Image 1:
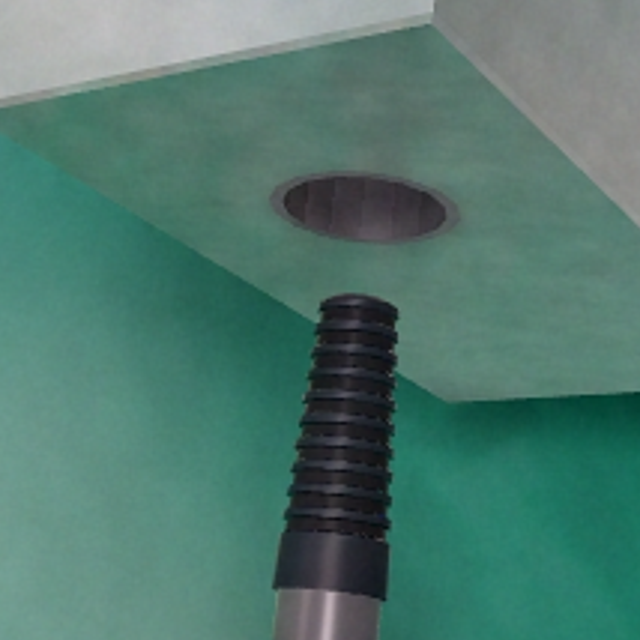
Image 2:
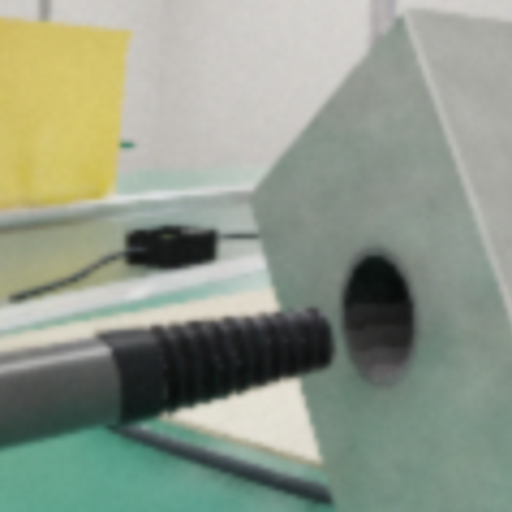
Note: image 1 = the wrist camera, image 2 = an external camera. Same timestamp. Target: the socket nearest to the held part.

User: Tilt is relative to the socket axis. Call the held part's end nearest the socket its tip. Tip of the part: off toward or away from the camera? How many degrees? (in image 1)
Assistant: Toward, 5°

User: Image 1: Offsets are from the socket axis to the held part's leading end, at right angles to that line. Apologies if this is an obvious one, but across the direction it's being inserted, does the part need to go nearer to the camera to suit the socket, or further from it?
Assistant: nearer

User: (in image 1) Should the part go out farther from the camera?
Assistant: No

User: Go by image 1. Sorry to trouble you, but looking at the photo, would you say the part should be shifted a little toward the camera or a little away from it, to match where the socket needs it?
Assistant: toward
